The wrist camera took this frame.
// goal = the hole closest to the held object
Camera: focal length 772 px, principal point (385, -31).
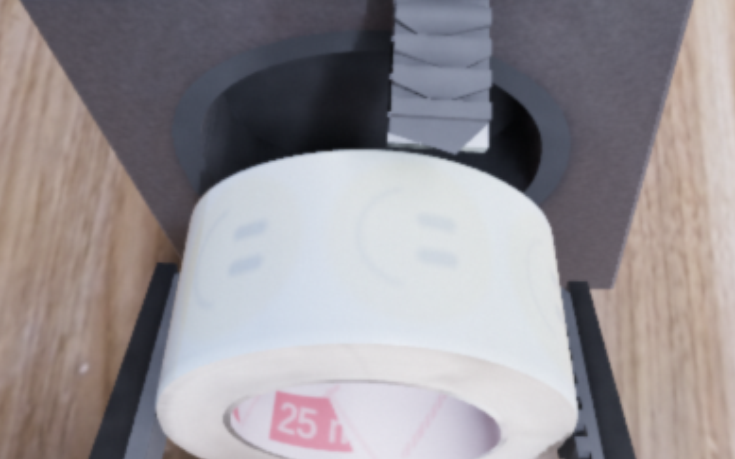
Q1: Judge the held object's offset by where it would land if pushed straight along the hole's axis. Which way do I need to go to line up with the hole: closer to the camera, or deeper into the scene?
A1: Closer to the camera.
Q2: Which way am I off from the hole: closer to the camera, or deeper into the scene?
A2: Deeper into the scene.
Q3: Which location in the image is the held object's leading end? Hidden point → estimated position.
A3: (368, 247)
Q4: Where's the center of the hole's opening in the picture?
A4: (367, 160)
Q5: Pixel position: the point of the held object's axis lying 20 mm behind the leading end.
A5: (363, 362)
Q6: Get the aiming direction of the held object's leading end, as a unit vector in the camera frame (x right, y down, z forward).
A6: [0.02, -0.70, 0.71]
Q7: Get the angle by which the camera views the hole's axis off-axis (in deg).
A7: 59
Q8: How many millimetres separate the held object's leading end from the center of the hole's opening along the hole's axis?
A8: 16.3 mm
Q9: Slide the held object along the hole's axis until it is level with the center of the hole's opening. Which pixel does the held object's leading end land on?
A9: (371, 168)
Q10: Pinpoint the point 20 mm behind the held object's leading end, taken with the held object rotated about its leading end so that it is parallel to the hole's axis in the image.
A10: (363, 362)
